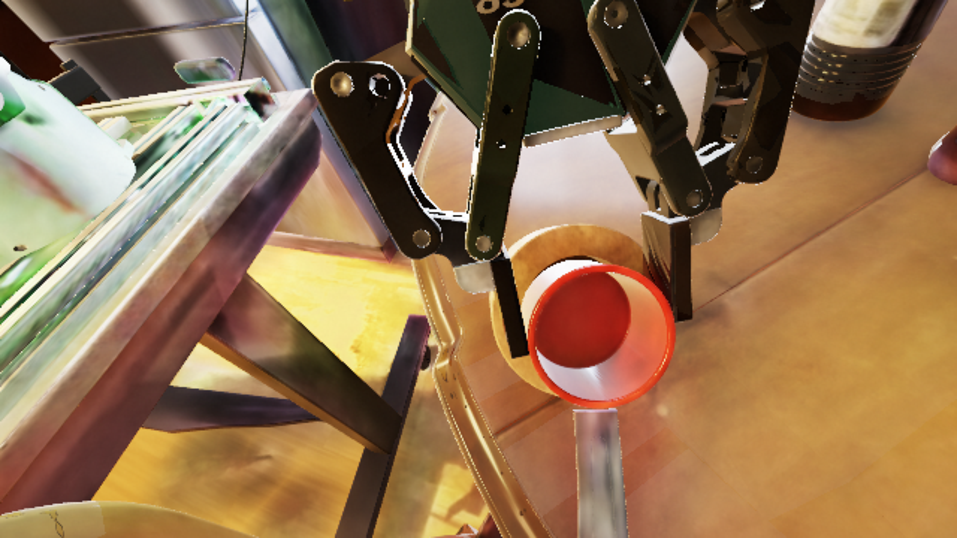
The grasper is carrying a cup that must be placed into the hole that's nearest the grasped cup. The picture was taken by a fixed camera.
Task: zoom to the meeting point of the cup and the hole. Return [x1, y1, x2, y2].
[510, 190, 720, 400]
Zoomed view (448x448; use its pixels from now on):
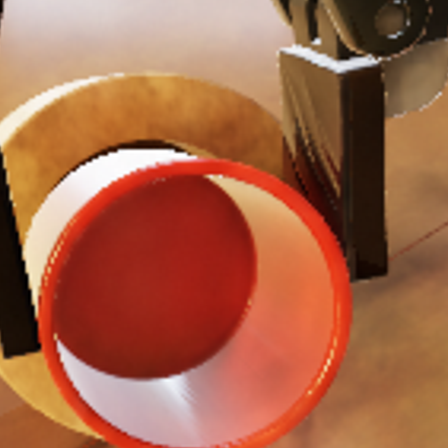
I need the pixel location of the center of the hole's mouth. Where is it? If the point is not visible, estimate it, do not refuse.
(149, 261)
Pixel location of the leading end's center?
(141, 268)
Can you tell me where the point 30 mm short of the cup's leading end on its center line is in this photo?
(186, 306)
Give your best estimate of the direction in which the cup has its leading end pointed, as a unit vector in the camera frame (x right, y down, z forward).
[0.00, -0.10, 1.00]
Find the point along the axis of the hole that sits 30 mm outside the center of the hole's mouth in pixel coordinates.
(194, 295)
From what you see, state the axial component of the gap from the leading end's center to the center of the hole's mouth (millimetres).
1 mm
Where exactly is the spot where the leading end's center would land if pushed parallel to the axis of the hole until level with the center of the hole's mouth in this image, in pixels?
(140, 267)
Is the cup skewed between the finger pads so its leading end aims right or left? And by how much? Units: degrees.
0 degrees
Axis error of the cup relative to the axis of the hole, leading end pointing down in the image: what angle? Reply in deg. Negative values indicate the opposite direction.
-1
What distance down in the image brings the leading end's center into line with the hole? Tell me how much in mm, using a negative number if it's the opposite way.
-1
